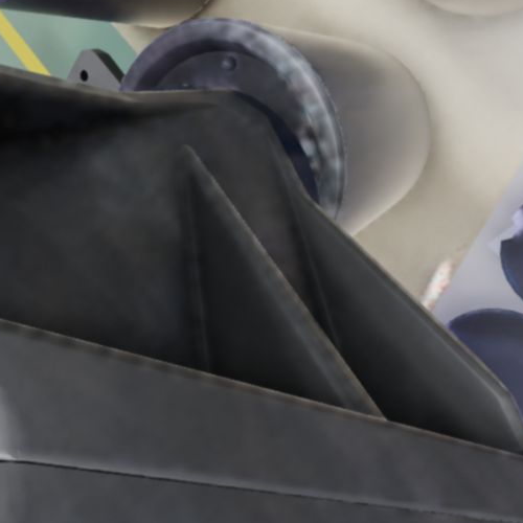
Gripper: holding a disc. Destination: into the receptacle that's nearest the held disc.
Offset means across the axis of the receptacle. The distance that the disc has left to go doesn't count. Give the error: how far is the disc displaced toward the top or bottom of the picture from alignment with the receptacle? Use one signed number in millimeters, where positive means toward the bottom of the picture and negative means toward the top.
+10.1 mm
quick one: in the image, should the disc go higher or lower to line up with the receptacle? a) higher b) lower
a
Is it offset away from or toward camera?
Toward
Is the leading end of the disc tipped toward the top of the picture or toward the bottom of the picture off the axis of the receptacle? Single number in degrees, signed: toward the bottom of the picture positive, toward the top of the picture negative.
3
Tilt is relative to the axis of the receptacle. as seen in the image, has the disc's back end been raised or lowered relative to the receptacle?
it's been raised.
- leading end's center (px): [210, 208]
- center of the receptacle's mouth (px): [206, 167]
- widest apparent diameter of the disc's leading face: 237 px
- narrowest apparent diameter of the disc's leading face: 190 px
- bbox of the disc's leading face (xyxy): [124, 87, 319, 320]
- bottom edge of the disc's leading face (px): [241, 320]
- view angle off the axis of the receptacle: 35 deg
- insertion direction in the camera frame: [0.54, -0.23, 0.81]
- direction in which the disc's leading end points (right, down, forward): [0.57, -0.19, 0.80]
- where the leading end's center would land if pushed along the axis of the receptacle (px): [222, 204]
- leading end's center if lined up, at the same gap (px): [193, 170]
